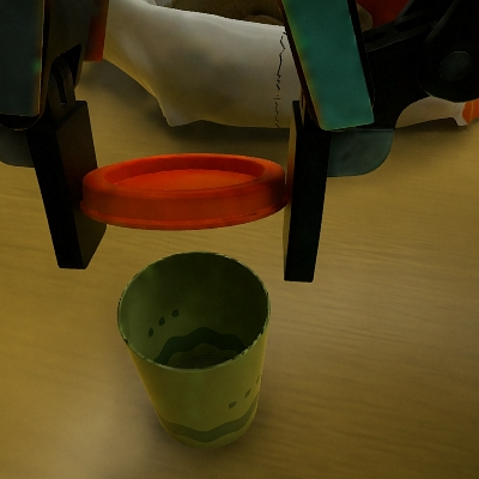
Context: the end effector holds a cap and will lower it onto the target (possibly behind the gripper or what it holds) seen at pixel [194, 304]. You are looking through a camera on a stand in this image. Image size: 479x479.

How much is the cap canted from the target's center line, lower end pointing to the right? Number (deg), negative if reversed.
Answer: 0

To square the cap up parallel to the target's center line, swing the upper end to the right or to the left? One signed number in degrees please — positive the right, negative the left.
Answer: 0

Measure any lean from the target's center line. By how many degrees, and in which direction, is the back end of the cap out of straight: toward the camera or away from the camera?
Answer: 22°, away from the camera

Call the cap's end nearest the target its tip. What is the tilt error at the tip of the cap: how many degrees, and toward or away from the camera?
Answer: 22° toward the camera

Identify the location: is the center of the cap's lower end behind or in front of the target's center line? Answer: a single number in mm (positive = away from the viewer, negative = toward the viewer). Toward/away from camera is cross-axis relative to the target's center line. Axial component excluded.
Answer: 5.2

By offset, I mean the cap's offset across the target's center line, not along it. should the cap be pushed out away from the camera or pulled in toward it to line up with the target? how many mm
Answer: pulled in toward the camera, 5.2 mm
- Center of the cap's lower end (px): [185, 200]
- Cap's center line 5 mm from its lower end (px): [184, 181]
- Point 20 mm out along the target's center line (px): [192, 255]
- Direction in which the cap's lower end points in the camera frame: [0.04, 0.94, 0.34]
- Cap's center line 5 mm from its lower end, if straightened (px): [184, 184]
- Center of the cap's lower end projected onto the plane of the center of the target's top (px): [189, 290]
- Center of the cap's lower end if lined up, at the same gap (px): [191, 213]
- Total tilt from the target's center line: 22°
